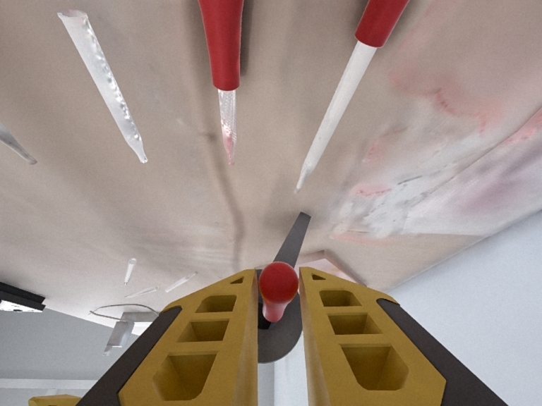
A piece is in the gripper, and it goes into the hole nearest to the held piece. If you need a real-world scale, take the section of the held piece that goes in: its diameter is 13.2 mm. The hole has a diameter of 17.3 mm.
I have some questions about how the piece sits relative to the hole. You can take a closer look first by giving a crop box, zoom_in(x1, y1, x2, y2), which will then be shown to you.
zoom_in(230, 260, 330, 360)
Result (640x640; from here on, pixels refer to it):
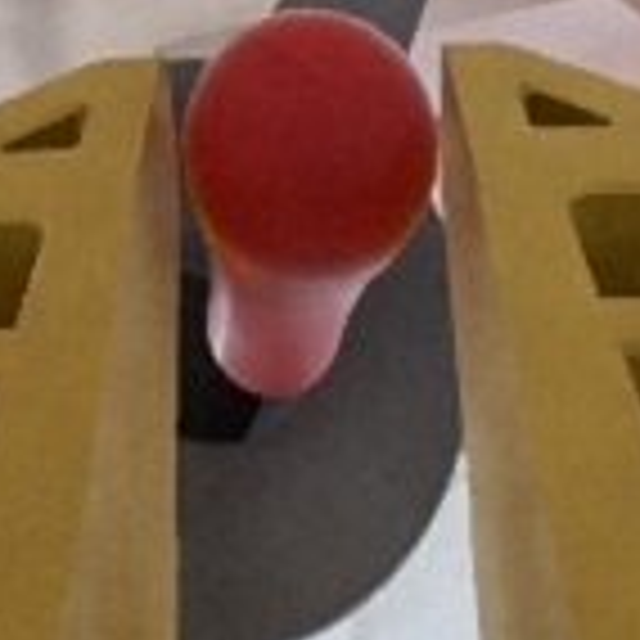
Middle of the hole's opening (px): (216, 320)
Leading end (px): (273, 325)
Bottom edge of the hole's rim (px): (213, 444)
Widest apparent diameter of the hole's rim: 237 px
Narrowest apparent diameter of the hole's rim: 210 px
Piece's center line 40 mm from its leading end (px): (321, 89)
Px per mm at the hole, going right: 12.1
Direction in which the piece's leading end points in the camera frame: [-0.06, 0.71, 0.70]
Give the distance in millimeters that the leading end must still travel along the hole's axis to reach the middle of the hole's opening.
Can't tell exactly when looking along the axis: about 0 to 8 mm. A side view would settle it.
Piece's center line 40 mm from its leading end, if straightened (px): (413, 181)
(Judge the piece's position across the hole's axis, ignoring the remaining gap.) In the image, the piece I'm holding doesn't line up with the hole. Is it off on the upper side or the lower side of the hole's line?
lower
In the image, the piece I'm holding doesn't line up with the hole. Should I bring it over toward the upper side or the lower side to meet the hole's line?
upper
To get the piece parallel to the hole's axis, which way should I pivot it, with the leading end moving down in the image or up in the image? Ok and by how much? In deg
Up, 7°
